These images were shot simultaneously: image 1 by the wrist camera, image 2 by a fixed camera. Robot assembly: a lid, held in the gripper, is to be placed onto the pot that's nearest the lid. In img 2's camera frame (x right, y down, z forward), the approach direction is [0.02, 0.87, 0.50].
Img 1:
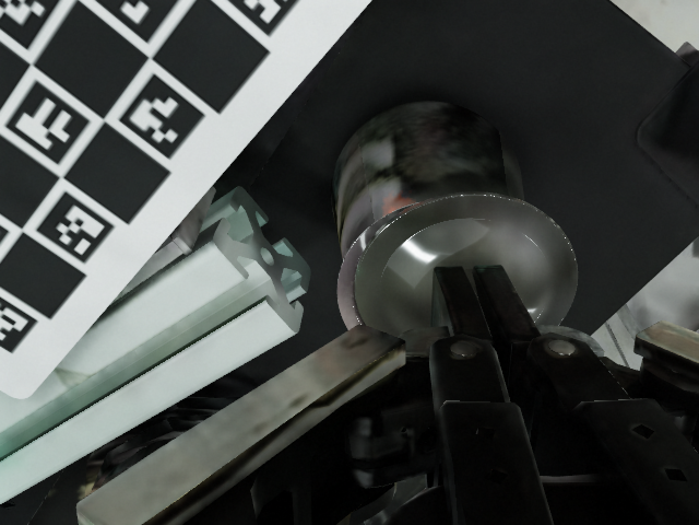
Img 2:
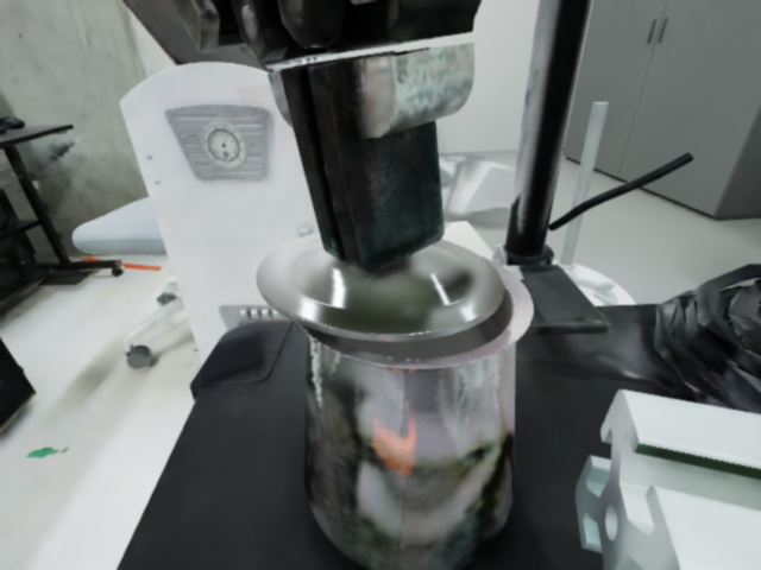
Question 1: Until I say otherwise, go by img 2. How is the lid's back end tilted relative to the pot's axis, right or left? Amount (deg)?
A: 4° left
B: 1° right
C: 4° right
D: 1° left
C
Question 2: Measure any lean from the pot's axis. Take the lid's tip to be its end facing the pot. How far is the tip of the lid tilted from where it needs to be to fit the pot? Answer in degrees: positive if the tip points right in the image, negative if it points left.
-4°
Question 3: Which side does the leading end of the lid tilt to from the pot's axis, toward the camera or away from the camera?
Toward
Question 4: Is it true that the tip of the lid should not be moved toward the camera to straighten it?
Yes
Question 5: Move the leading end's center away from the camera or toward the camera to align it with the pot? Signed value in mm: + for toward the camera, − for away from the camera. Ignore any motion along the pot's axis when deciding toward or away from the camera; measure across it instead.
+0.7
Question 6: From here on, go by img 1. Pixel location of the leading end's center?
[464, 286]
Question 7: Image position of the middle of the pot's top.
[442, 294]
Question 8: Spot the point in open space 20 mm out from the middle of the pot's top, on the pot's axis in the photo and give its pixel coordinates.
[448, 340]
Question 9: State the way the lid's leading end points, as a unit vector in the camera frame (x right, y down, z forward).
[0.03, -0.58, 0.82]
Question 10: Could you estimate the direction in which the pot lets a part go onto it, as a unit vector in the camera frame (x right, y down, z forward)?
[0.04, -0.50, 0.87]
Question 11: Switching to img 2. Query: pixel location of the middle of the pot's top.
[410, 287]
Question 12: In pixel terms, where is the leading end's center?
[380, 273]
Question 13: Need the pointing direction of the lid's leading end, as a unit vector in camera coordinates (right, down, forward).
[-0.05, 0.89, 0.45]
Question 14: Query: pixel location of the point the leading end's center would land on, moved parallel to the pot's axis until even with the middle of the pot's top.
[380, 286]
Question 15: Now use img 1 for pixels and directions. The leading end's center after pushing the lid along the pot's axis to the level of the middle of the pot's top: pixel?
[462, 278]
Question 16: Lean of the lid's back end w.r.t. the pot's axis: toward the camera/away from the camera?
Away
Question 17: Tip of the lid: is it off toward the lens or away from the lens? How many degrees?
Toward the lens, 5°
